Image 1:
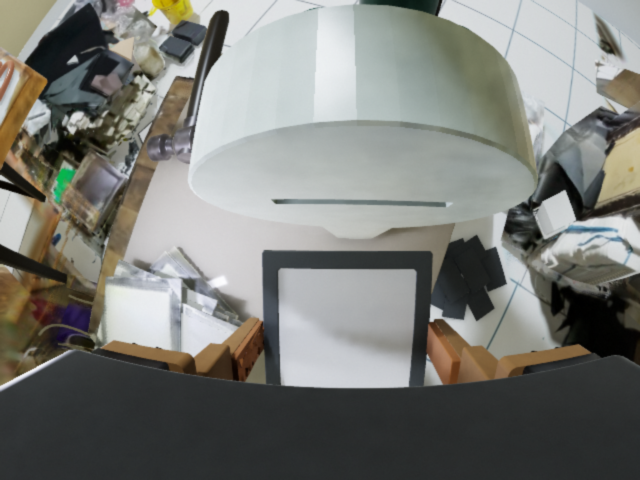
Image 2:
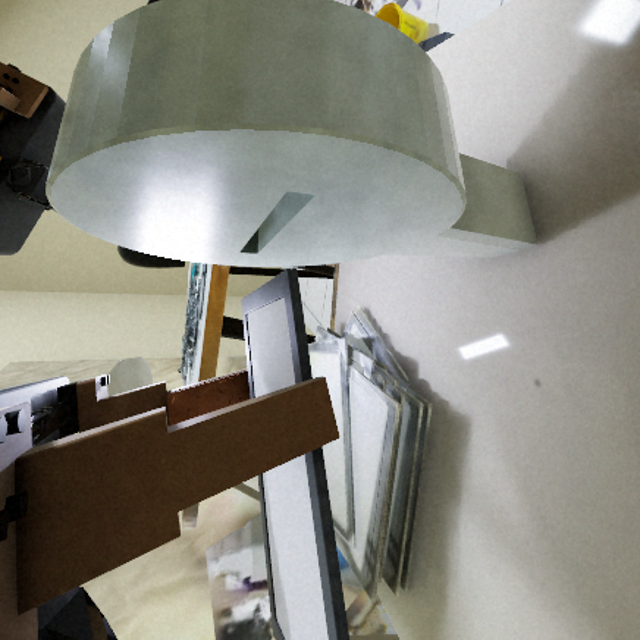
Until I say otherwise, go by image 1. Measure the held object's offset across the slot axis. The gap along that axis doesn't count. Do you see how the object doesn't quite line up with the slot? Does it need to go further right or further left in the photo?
It needs to go further right.
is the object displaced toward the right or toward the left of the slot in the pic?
toward the left
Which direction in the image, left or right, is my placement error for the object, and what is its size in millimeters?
Left, 5.7 mm
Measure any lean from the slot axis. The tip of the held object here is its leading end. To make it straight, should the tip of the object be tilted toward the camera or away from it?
The tip should be tilted 7.9° away from the camera.
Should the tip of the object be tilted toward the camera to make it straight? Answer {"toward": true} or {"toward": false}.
{"toward": false}
